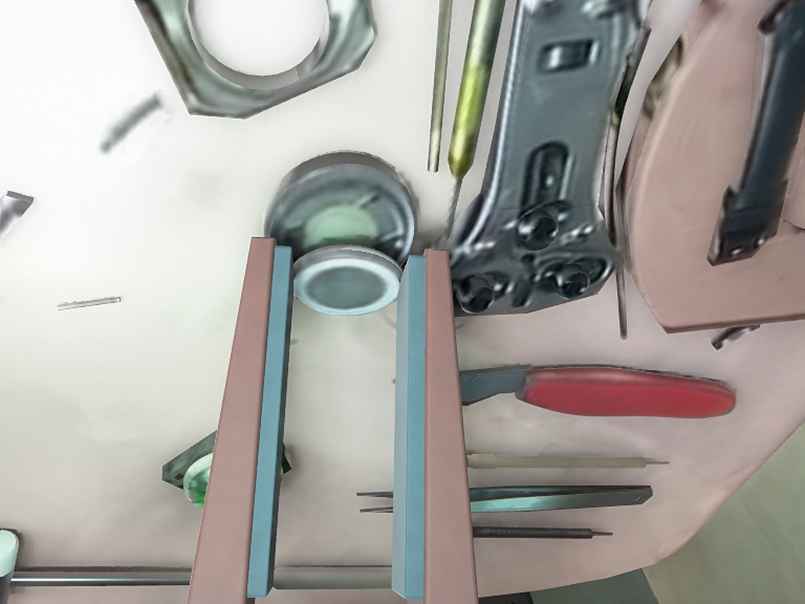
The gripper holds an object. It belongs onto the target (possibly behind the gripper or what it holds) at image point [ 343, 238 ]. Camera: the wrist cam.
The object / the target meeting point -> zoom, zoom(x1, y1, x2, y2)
zoom(160, 70, 510, 420)
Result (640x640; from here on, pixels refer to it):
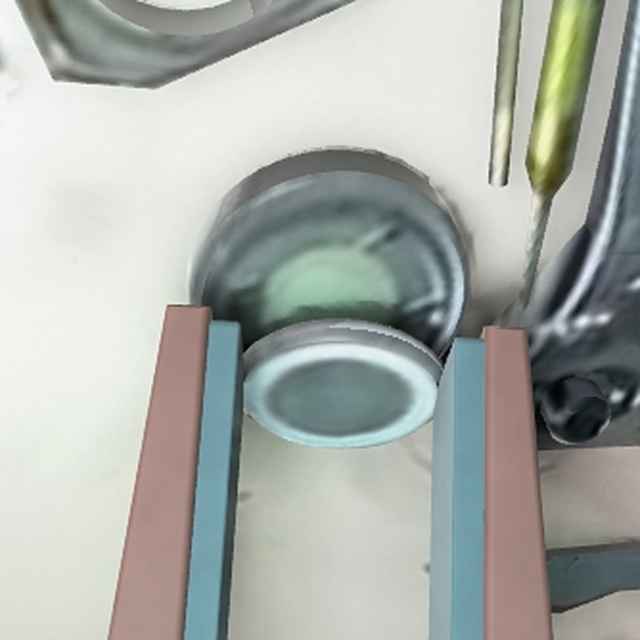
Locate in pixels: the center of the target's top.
(334, 306)
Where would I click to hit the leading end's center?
(341, 376)
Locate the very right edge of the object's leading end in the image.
(446, 370)
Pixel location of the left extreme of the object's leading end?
(237, 383)
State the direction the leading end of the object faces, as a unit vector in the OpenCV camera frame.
[-0.02, -0.84, 0.54]
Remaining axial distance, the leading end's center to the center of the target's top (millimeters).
4.6 mm
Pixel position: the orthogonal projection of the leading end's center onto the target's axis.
(340, 330)
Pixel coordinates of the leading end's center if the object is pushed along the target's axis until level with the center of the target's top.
(335, 352)
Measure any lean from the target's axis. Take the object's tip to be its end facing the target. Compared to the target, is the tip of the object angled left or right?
Right.
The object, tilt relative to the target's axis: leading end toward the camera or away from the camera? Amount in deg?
Toward, 14°
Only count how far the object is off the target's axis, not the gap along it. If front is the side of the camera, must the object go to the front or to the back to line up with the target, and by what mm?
To the front, 6.5 mm.
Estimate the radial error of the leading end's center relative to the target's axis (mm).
6.6 mm
